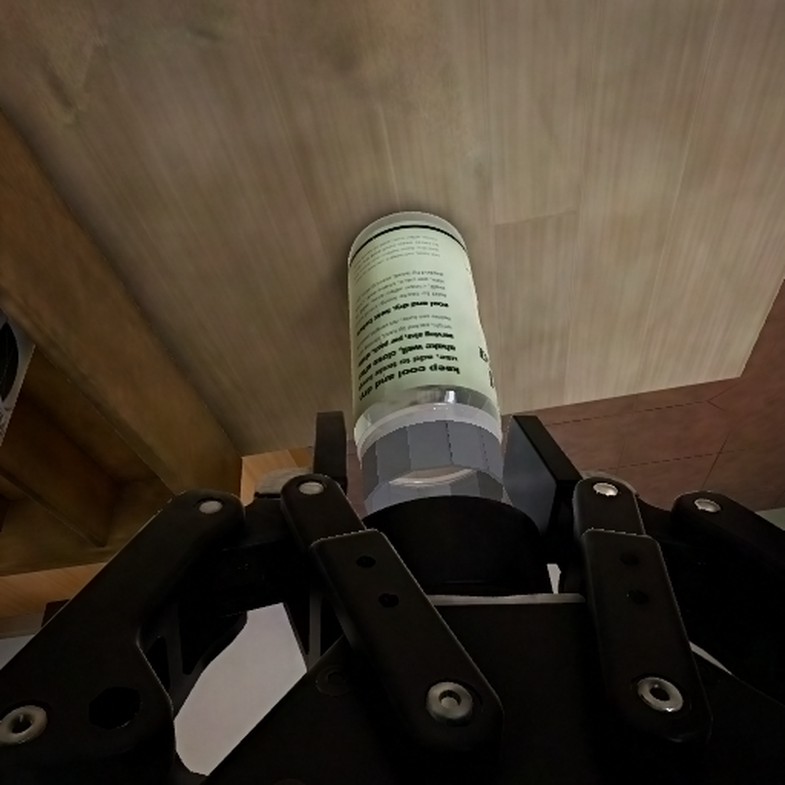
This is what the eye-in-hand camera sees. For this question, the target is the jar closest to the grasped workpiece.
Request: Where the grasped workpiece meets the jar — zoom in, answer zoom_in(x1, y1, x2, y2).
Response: zoom_in(200, 230, 640, 670)
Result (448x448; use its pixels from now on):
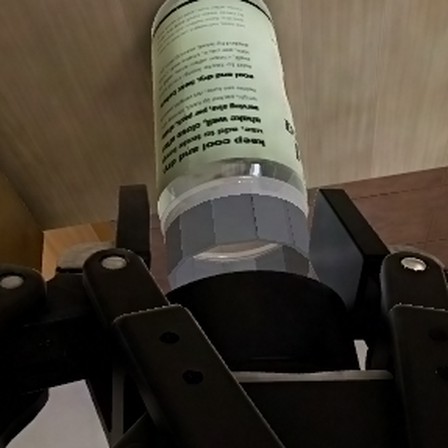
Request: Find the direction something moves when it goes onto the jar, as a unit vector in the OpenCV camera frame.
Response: [-0.08, -0.80, 0.60]
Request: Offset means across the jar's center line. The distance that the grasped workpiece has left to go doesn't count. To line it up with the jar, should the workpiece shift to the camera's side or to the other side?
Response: the other side
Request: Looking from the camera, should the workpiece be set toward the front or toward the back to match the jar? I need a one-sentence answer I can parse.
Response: It should be set toward the back.
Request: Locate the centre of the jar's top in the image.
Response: (242, 276)
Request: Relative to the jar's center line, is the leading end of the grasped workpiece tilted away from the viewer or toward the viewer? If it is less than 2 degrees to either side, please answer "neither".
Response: away
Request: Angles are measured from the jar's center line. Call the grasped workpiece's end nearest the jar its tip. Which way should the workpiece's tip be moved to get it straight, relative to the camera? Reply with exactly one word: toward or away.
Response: toward
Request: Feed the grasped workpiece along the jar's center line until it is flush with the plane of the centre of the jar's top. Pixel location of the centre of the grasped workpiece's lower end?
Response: (229, 229)
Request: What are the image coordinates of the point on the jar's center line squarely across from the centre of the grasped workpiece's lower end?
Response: (254, 367)
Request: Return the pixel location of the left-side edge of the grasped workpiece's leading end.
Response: (137, 340)
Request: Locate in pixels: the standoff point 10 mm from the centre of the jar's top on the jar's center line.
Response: (246, 308)
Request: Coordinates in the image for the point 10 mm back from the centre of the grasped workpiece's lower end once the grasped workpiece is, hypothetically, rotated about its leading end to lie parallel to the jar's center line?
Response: (247, 371)
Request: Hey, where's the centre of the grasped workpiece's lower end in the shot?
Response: (241, 328)
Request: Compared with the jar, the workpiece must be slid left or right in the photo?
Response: Right
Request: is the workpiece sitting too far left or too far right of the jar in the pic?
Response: too far left
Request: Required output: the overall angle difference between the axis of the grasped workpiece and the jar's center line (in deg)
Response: 6 degrees
